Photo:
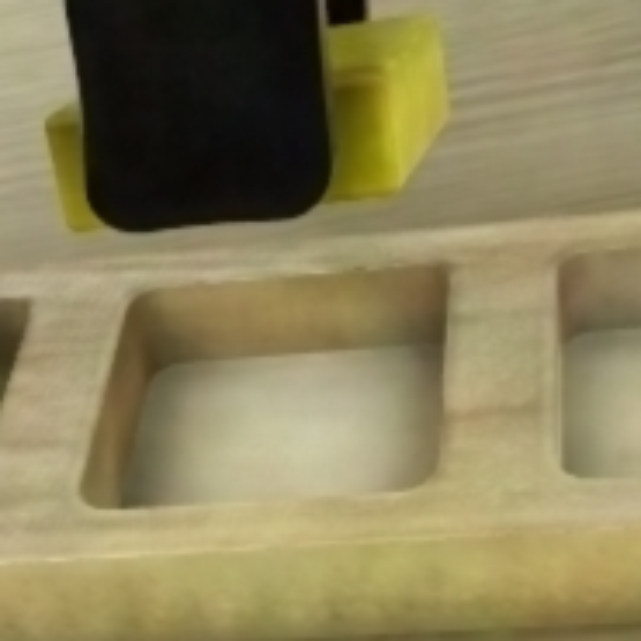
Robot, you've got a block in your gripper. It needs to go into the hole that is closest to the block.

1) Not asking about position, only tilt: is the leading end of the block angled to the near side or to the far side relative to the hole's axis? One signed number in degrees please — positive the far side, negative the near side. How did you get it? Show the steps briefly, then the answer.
If it were straight, the block would be seen about 59° from end-on
It's seen about 78° from end-on
Its rear end leans 78 - 59 = 19° to the far side, so its leading end points to the near side
Final answer: -19
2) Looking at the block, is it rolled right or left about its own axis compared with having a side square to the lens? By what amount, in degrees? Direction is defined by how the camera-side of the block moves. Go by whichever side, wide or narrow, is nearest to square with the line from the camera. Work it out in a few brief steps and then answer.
Across its leading end, its midline runs from (117, 193) to (427, 156)
Square to the camera, that would run from (109, 204) to (428, 146)
So it's rolled about 16° left
Final answer: Left, 16 deg
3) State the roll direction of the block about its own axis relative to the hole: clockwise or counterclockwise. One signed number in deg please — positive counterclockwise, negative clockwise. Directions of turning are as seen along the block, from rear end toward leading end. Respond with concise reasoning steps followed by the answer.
Across its leading end, its midline runs from (117, 193) to (427, 156)
Matched to the hole, that would run from (114, 196) to (429, 153)
So it's rolled about 4° clockwise
Final answer: -4
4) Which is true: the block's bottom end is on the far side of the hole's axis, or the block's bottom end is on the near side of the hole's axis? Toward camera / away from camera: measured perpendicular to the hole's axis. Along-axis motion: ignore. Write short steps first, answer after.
Leading end at (268, 175), hole at (270, 379)
Gap along the axis ≈ 28.7 mm
Pushed straight in, it lands at (314, 405)
Its miss has a component of 34.1 px to the near side
Scale that way ≈ 5.66 px/mm
Offset = 34.1 / 5.66 = 6.0 mm
Final answer: Near side
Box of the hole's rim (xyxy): [72, 260, 451, 511]
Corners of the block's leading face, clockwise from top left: (65, 237), (162, 156), (452, 120), (399, 199)
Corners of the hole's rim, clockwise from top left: (130, 286), (451, 260), (436, 490), (72, 511)
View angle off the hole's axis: 53 deg
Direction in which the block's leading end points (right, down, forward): [0.17, 0.88, 0.45]
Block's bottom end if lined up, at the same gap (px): (220, 152)
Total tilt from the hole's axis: 20 deg
